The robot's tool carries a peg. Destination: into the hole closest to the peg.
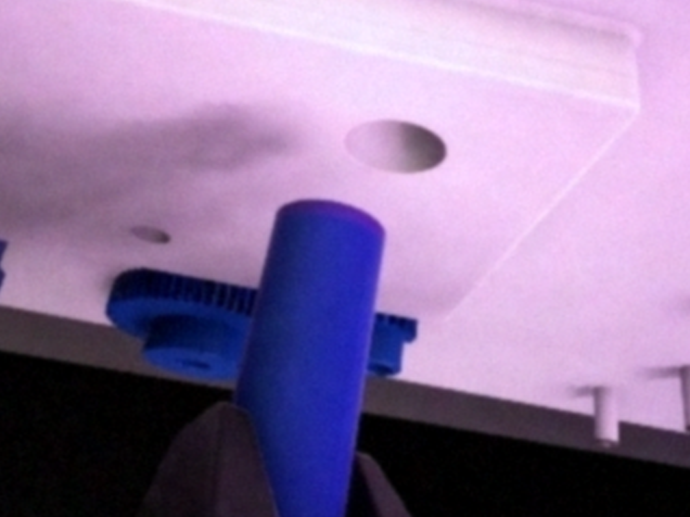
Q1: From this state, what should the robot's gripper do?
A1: Shift the peg 0.0081 m right and 0.0088 m to the far side. Then slide it straight in.

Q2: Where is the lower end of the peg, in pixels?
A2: [330, 223]

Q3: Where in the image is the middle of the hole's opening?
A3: [394, 149]

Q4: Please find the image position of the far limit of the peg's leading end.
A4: [329, 245]

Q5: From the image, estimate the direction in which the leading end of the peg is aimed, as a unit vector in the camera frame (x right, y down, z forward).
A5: [0.18, -0.84, 0.52]

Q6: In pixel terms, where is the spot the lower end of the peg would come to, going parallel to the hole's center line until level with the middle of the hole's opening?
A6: [348, 113]

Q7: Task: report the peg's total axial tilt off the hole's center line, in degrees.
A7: 2°
